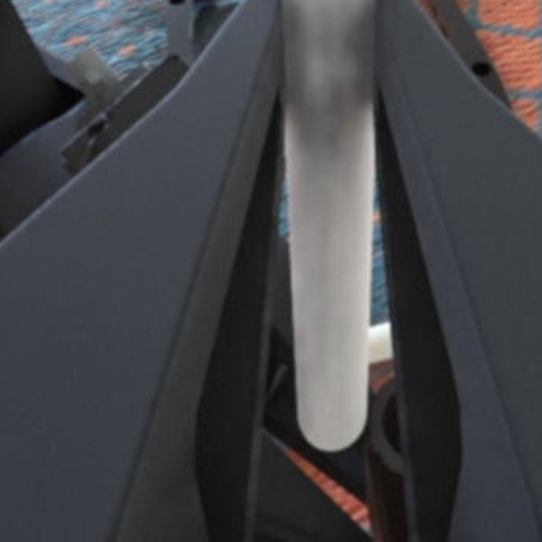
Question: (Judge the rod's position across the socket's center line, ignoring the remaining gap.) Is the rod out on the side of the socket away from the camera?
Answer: No
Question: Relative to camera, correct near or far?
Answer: Far
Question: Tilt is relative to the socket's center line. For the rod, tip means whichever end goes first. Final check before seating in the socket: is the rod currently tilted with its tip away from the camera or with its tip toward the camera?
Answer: It is tilted with its tip 2° toward the camera.
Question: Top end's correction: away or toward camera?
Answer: toward
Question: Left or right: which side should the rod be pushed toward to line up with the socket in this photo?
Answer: right
